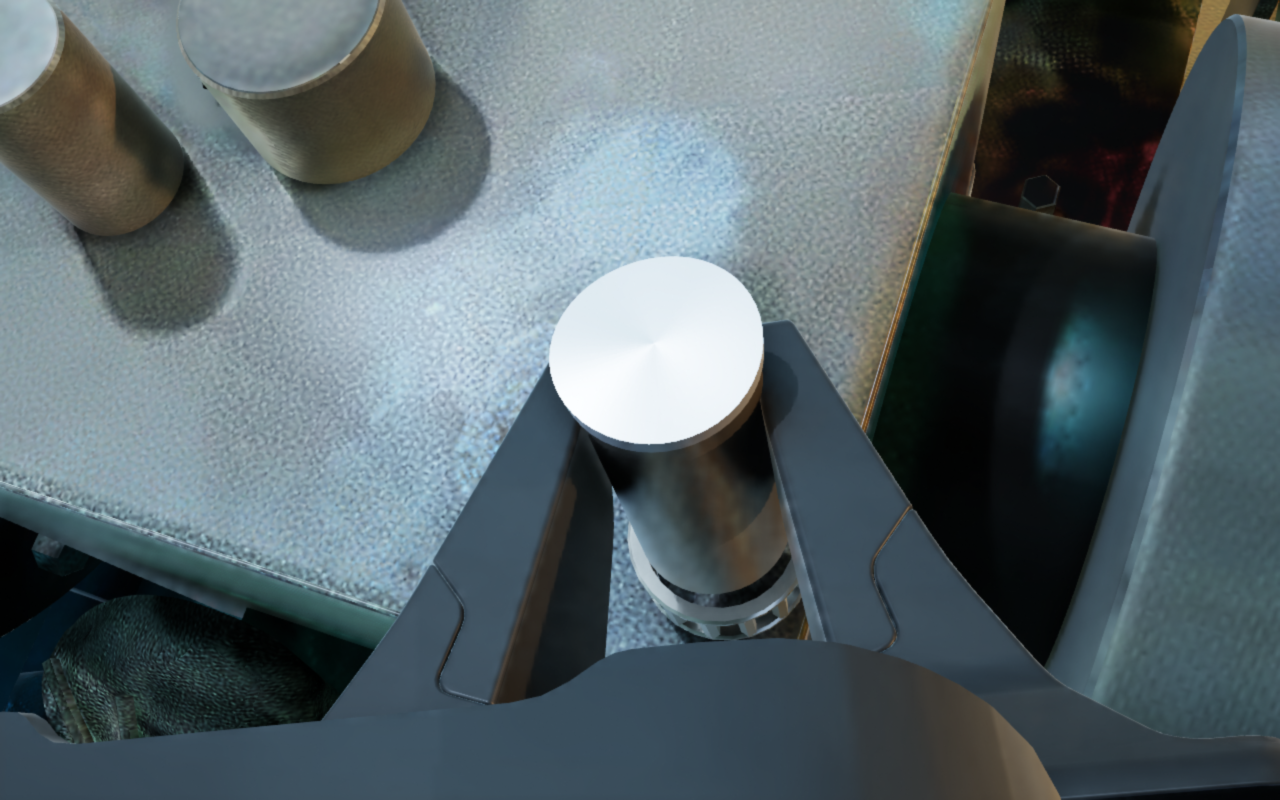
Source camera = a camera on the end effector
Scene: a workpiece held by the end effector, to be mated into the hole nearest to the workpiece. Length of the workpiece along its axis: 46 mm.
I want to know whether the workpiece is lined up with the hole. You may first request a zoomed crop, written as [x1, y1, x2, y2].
[460, 360, 840, 740]
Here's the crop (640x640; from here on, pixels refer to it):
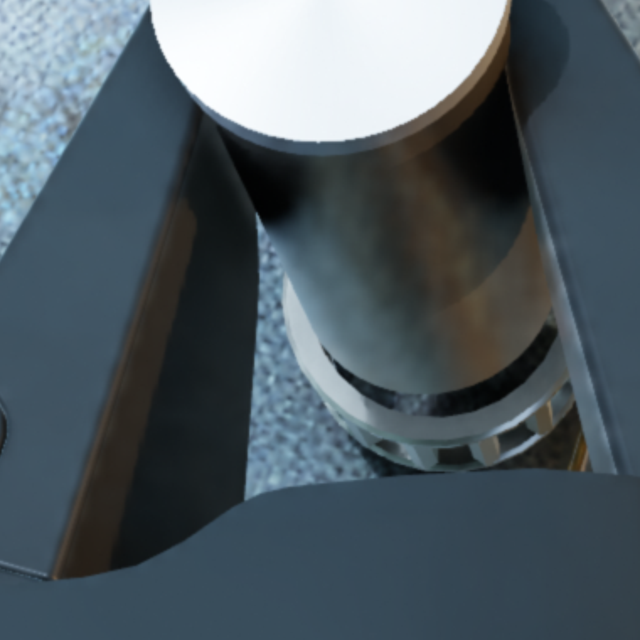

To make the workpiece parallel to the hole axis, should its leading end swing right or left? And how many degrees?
2.6 deg left

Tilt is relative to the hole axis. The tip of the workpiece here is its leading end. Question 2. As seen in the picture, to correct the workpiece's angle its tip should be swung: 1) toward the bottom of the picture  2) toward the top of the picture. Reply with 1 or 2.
2

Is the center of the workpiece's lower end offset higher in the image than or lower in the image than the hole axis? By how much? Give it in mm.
0.3 mm lower

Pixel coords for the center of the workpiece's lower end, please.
(429, 274)

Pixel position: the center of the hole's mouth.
(435, 289)

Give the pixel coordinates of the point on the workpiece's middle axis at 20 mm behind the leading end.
(391, 161)

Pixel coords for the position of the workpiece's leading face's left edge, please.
(302, 280)

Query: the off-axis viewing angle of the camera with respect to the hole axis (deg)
14.5

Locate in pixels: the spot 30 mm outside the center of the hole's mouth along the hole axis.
(399, 181)

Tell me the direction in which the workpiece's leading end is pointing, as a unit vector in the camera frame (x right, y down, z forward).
[0.18, 0.47, 0.87]

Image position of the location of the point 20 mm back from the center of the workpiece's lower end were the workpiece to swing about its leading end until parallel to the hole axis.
(404, 202)

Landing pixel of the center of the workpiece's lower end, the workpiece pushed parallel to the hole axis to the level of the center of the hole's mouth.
(435, 292)

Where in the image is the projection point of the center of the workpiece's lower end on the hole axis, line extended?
(429, 270)
